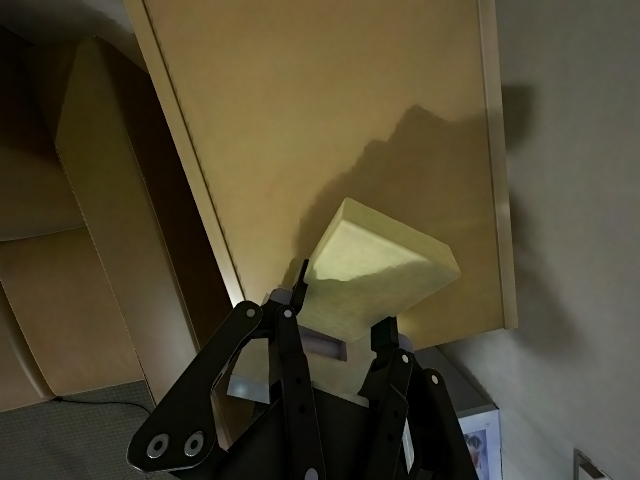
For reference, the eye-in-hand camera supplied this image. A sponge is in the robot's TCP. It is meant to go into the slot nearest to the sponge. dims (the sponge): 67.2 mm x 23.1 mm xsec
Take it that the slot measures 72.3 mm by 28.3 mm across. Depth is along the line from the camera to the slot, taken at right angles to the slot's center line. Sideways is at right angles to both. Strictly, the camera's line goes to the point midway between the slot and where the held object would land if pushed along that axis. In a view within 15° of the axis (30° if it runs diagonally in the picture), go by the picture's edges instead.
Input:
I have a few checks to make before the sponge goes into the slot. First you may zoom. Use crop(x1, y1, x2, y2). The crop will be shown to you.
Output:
crop(170, 110, 470, 410)
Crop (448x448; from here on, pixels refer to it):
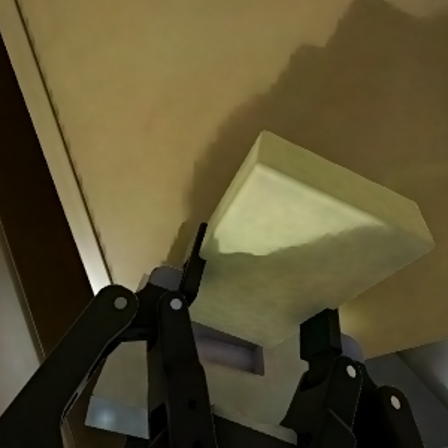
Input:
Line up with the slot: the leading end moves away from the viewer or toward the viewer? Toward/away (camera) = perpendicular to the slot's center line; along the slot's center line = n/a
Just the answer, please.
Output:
Away
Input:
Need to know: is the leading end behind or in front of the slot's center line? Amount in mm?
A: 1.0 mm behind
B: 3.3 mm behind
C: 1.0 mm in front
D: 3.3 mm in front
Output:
D
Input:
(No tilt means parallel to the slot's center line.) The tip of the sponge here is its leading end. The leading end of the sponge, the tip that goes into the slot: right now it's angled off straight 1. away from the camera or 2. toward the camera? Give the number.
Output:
1
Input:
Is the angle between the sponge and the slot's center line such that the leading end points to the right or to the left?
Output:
Left
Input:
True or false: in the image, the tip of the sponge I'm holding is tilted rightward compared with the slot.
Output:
False
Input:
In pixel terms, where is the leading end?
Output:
[221, 312]
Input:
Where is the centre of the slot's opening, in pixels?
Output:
[211, 341]
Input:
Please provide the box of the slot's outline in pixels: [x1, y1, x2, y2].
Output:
[152, 310, 265, 376]
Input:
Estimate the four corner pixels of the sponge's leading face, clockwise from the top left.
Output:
[175, 275], [272, 313], [269, 350], [163, 311]
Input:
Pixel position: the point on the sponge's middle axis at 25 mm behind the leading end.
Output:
[238, 294]
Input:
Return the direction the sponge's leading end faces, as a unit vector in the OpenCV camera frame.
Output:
[-0.38, 0.65, 0.66]
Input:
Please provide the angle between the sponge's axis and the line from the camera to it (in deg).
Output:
31 degrees
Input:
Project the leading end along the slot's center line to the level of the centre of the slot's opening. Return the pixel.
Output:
[206, 344]
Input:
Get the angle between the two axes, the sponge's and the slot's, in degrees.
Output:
18 degrees
